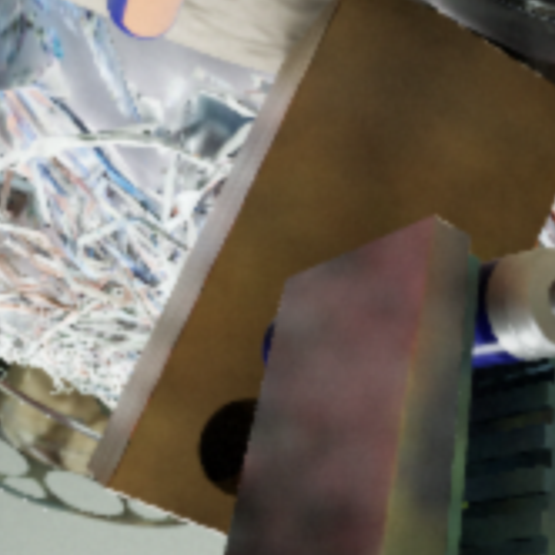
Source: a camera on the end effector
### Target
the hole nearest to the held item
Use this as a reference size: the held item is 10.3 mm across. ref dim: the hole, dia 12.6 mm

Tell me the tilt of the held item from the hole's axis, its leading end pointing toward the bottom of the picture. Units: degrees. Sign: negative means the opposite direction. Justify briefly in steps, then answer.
Leading end at (295, 352)
30 mm back along its center line: (463, 318)
If it were straight, that would be at (369, 340)
The difference has a component of 25.7 px toward the top of the picture
At about 10.01 px/mm, that's 25.7 / 10.01 = 2.6 mm
Its back end leans asin(2.6 / 30) = 5° that way, so its leading end points toward the bottom of the picture
=> 5

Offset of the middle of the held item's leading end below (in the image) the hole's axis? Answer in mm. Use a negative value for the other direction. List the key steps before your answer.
Leading end at (295, 352), hole at (249, 448)
Gap along the axis ≈ 6.3 mm
Pushed straight in, it lands at (283, 354)
Its miss has a component of 93.7 px toward the top of the picture
Scale that way ≈ 7.84 px/mm
Offset = 93.7 / 7.84 = 12.0 mm
=> -12.0

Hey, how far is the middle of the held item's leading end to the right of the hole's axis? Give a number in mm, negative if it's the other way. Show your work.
Leading end at (295, 352), hole at (249, 448)
Gap along the axis ≈ 6.3 mm
Pushed straight in, it lands at (283, 354)
Its miss has a component of 33.4 px right
Scale that way ≈ 7.82 px/mm
Offset = 33.4 / 7.82 = 4.3 mm
=> 4.3

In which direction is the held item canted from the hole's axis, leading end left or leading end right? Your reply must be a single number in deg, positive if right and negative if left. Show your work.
Leading end at (295, 352)
30 mm back along its center line: (463, 318)
If it were straight, that would be at (369, 340)
The difference has a component of 100.9 px right
At about 9.43 px/mm, that's 100.9 / 9.43 = 10.7 mm
Its back end leans asin(10.7 / 30) = 21° that way, so its leading end points left
=> -21
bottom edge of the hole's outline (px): (248, 498)
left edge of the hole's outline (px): (198, 449)
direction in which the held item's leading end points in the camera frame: [-0.70, 0.12, 0.71]
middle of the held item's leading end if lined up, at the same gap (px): (259, 450)
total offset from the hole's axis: 12.7 mm
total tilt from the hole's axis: 22°
